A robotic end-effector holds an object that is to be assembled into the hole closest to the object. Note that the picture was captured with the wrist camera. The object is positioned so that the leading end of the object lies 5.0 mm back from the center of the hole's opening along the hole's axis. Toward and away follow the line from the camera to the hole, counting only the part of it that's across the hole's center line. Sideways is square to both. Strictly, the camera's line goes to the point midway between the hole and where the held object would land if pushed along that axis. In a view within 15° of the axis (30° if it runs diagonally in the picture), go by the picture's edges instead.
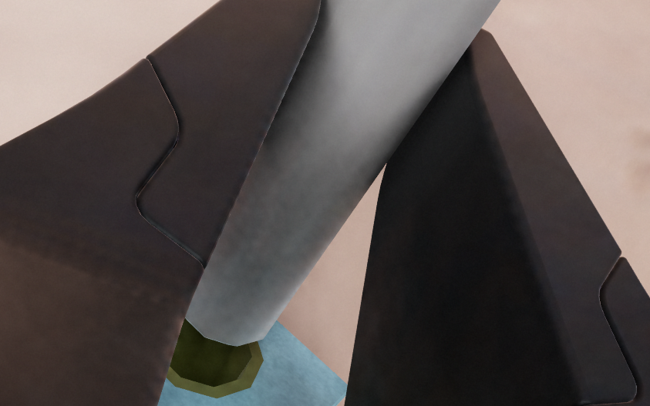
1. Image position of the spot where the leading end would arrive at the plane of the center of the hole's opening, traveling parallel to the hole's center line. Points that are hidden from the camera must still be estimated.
(208, 331)

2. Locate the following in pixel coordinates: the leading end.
(219, 312)

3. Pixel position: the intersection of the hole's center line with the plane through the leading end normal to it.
(213, 323)

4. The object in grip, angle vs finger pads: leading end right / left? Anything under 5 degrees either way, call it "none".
none

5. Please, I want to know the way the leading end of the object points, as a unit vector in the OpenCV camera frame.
[-0.36, 0.62, 0.70]

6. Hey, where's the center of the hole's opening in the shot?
(202, 341)

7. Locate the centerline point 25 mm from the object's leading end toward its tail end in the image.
(285, 201)

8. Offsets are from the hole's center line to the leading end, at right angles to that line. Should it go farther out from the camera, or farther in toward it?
Farther in toward the camera, 2.8 mm.

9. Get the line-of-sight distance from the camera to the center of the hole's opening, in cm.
10.6 cm

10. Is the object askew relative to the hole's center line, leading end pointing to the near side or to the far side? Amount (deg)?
1 degree to the far side
